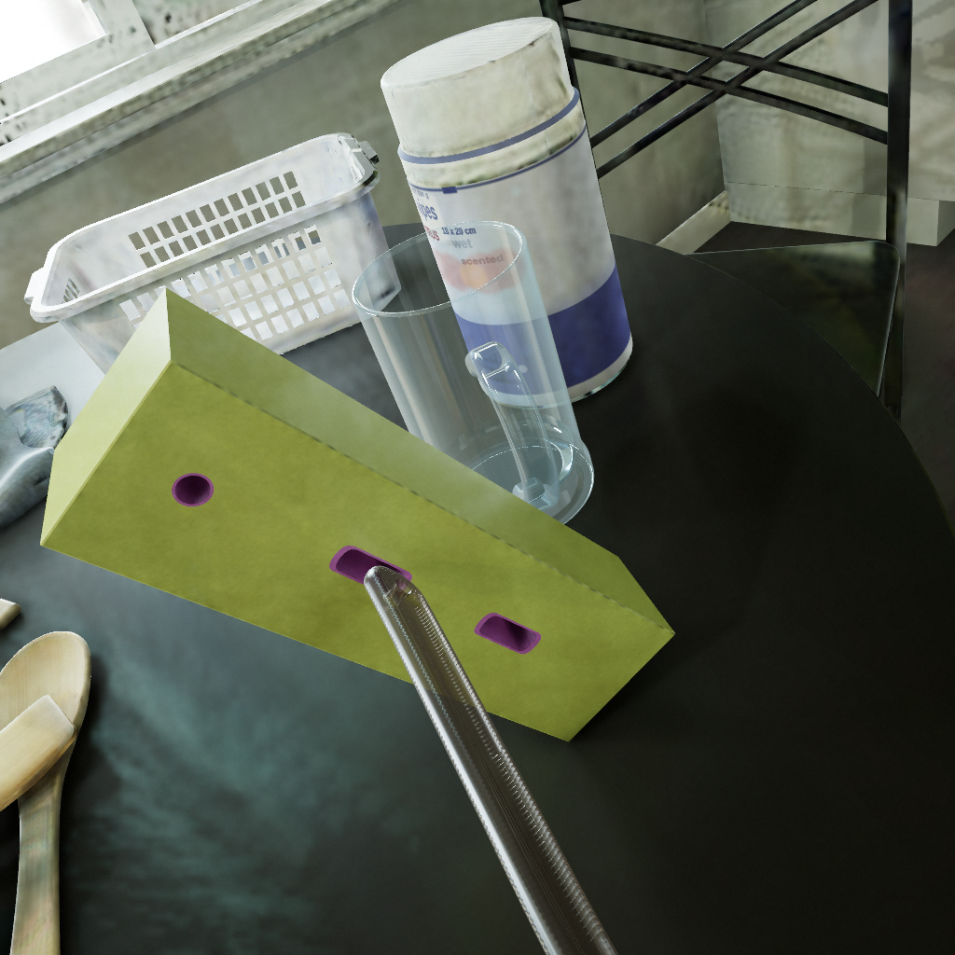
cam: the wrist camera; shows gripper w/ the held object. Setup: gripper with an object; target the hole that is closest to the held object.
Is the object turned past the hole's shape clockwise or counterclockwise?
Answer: clockwise
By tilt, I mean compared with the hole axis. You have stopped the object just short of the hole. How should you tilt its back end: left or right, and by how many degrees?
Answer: Left, 4°
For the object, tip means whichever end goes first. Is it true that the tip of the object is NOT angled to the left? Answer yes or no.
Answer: no
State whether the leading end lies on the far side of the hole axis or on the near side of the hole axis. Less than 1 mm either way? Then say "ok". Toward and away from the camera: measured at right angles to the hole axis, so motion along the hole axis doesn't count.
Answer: ok
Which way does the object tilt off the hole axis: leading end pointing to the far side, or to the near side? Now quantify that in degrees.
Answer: 1 deg to the far side
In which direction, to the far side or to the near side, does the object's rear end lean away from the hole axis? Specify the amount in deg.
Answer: 1 deg to the near side
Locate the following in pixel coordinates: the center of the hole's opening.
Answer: x=371, y=571
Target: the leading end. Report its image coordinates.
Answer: x=386, y=575
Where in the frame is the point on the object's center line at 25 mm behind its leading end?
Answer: x=410, y=623
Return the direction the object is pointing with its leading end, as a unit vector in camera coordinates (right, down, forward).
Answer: [-0.38, -0.49, 0.78]
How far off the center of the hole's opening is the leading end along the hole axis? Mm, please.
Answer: 4.5 mm
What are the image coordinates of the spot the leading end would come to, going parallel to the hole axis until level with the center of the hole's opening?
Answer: x=383, y=566
